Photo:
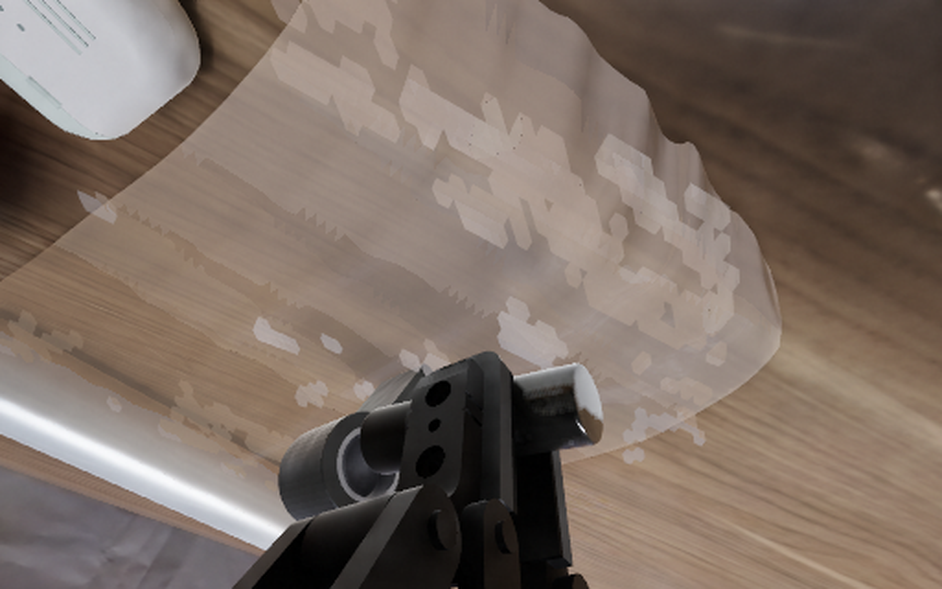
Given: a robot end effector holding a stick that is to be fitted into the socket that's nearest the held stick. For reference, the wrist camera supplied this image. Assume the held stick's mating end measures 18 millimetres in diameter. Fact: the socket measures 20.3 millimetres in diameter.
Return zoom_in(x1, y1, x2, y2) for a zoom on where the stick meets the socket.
zoom_in(200, 139, 650, 589)
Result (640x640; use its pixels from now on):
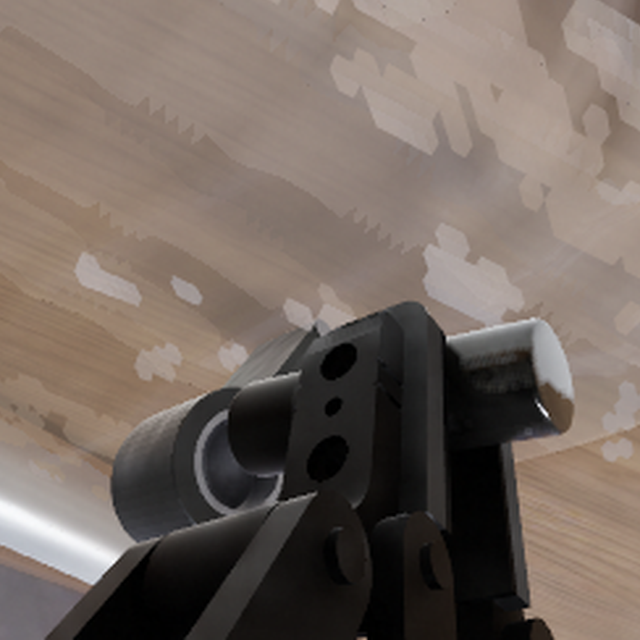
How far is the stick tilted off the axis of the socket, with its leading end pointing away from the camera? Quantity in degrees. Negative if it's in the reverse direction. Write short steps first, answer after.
Leading end at (256, 429)
50 mm back along its center line: (487, 386)
If it were straight, that would be at (441, 370)
The difference has a component of 46.7 px farther from the camera
At about 3.94 px/mm, that's 46.7 / 3.94 = 11.9 mm
Its back end leans asin(11.9 / 50) = 14° that way, so its leading end points closer to the camera
Answer: -14
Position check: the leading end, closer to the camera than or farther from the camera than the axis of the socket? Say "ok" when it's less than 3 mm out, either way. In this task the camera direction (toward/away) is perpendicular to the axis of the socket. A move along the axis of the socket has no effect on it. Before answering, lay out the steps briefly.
Leading end at (256, 429), socket at (242, 461)
Gap along the axis ≈ 20.2 mm
Pushed straight in, it lands at (203, 446)
Its miss has a component of 34.9 px closer to the camera
Scale that way ≈ 4.05 px/mm
Offset = 34.9 / 4.05 = 8.6 mm
Answer: closer
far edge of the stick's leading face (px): (284, 420)
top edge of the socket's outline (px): (232, 415)
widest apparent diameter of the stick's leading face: 95 px
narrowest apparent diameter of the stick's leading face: 61 px
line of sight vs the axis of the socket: 33°
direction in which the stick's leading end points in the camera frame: [-0.84, 0.28, 0.46]
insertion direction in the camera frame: [-0.68, 0.37, 0.64]
